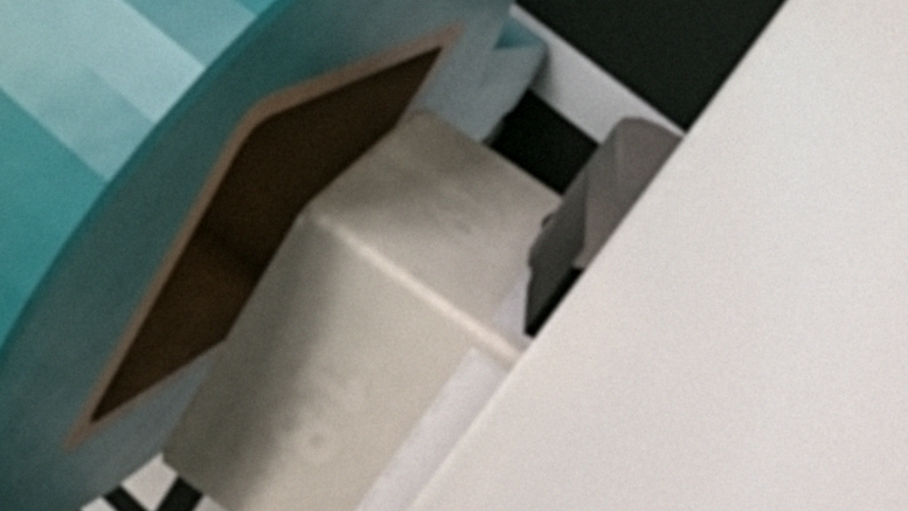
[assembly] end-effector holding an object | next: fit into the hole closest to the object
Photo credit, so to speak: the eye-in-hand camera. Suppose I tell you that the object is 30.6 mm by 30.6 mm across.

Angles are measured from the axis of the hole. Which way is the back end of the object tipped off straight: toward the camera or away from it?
The back end is tipped away from the camera.

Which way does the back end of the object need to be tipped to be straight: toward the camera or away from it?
The back end needs to be tipped toward the camera.

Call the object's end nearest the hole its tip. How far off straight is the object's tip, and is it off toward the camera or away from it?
6°, toward the camera

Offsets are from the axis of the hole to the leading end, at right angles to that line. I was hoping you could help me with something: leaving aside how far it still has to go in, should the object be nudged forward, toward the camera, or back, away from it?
forward

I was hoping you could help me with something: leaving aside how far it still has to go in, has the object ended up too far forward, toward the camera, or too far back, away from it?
back

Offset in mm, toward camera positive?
-3 mm

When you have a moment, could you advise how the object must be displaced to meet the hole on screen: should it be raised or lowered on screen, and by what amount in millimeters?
Raised, 2 mm

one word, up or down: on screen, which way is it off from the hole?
down

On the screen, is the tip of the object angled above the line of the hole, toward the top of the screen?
No

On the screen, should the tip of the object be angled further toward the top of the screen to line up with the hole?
Yes
